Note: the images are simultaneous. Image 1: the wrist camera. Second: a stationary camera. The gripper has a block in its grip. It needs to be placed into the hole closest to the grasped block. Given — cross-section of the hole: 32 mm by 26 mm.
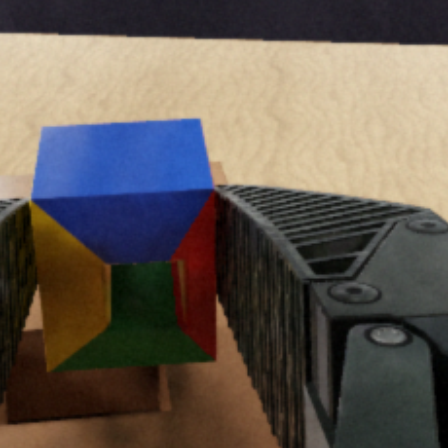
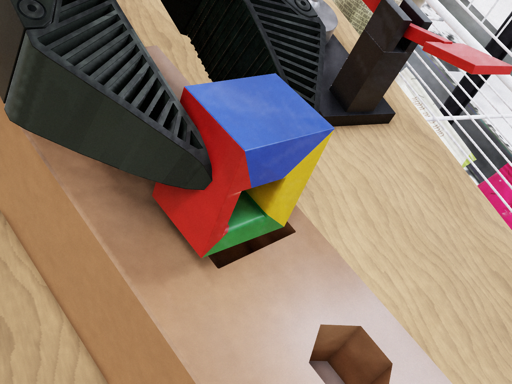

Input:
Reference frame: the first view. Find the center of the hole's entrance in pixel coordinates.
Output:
(80, 368)
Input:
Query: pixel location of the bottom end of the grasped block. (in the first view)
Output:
(131, 320)
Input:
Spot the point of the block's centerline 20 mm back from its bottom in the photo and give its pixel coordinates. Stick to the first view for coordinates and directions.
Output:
(126, 231)
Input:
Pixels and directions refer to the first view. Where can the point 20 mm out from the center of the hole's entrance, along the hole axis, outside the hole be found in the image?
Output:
(74, 276)
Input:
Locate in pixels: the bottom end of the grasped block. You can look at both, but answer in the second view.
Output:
(219, 211)
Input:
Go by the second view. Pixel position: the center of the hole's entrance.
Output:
(233, 216)
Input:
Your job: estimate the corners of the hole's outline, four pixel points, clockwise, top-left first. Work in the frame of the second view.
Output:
(165, 200), (245, 172), (296, 231), (218, 269)
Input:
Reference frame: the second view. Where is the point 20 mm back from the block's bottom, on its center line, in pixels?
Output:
(241, 157)
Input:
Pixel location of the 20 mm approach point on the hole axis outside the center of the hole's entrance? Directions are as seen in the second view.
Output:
(257, 171)
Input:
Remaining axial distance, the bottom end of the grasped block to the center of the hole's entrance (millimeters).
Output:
9 mm
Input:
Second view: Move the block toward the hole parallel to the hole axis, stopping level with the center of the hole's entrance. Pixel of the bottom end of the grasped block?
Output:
(209, 230)
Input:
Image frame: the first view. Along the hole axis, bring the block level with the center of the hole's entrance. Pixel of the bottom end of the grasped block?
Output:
(132, 359)
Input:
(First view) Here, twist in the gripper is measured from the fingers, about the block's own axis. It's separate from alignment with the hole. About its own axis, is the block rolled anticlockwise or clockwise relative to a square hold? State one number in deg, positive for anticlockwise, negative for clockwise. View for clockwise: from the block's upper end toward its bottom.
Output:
0
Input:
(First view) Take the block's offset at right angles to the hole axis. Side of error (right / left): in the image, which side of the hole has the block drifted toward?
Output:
Right
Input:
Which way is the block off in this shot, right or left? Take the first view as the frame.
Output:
It's off to the right.
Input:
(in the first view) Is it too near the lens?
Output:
No
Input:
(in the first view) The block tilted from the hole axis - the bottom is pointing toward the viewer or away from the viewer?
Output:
Away
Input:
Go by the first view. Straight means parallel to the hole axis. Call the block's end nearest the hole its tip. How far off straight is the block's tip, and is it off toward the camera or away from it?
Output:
5°, away from the camera
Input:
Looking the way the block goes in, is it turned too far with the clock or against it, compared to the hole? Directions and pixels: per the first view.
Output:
With it
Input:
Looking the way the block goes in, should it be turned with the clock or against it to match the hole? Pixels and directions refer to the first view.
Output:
Against it
